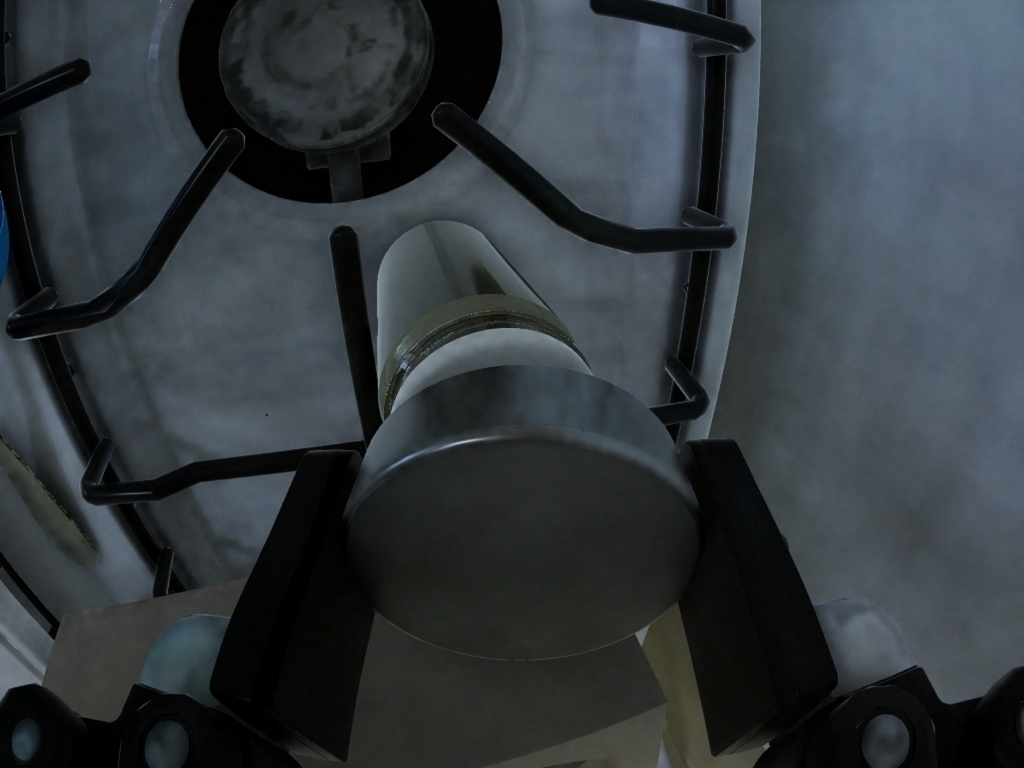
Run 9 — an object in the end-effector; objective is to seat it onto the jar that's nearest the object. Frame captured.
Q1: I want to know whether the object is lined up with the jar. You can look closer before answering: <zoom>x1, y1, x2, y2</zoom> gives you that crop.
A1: <zoom>280, 170, 740, 630</zoom>
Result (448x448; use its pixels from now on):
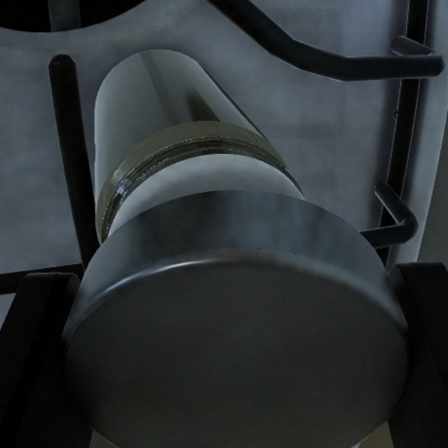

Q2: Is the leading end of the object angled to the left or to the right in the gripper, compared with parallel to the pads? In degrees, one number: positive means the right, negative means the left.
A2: 0

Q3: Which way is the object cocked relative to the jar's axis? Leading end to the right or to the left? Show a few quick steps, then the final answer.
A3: Leading end at [235, 326]
10 mm back along its center line: [236, 381]
If it were straight, that would be at [256, 378]
The difference has a component of 19.6 px to the left
At about 7.88 px/mm, that's 19.6 / 7.88 = 2.5 mm
Its back end leans asin(2.5 / 10) = 14° that way, so its leading end points to the right
=> right

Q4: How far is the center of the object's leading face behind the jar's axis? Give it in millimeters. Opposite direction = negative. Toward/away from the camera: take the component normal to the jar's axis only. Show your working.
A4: Leading end at [235, 326], jar at [216, 263]
Gap along the axis ≈ 20.5 mm
Pushed straight on, it lands at [204, 245]
Its miss has a component of 20.5 px toward the viewer
Scale that way ≈ 4.43 px/mm
Offset = 20.5 / 4.43 = 4.6 mm
=> -4.6
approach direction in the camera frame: [-0.25, -0.49, 0.83]
